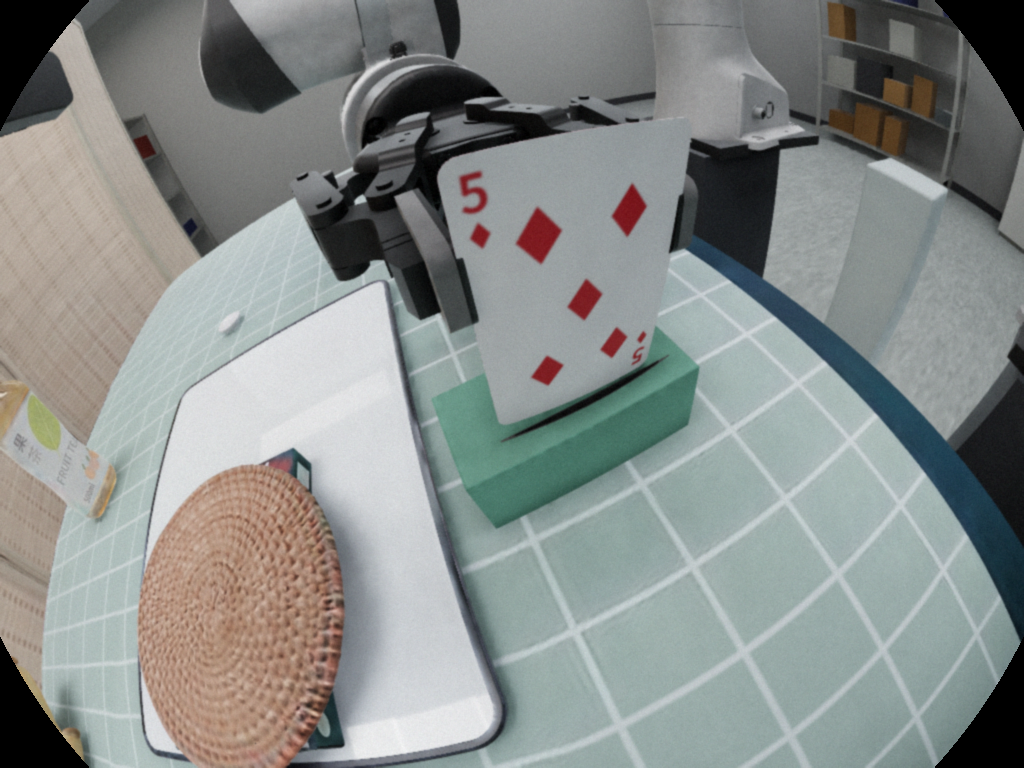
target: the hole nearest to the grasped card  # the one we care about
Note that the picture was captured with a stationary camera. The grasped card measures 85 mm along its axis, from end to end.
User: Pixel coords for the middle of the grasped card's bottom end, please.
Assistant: [578, 394]
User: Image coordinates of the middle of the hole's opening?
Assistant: [592, 399]
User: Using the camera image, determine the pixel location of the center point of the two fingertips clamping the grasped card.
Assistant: [576, 244]
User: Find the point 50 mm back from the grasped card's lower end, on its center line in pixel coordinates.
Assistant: [584, 274]
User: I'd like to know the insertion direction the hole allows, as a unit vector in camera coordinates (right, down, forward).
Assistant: [0.23, 0.64, 0.74]
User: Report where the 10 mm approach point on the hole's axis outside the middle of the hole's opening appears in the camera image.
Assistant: [590, 379]
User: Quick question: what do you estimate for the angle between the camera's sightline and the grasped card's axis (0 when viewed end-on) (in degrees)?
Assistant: 33°
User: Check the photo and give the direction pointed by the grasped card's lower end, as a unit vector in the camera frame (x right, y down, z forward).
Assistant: [0.10, 0.57, 0.81]
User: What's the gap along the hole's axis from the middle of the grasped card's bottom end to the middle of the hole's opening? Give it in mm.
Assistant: 2.2 mm
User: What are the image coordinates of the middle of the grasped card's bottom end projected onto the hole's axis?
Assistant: [592, 395]
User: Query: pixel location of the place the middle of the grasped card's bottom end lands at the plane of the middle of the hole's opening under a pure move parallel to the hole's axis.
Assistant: [579, 399]
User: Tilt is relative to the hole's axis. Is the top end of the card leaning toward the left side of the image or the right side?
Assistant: Right side
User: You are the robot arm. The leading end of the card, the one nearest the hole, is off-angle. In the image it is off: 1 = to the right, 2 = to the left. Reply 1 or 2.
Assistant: 2
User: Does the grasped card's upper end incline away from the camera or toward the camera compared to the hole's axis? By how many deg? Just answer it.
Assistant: Toward, 6°
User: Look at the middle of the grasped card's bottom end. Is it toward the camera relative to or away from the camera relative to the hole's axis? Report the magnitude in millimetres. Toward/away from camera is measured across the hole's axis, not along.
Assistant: Away, 0.9 mm
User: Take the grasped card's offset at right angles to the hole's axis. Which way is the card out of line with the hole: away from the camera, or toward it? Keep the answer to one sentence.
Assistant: It is out of line away from the camera.
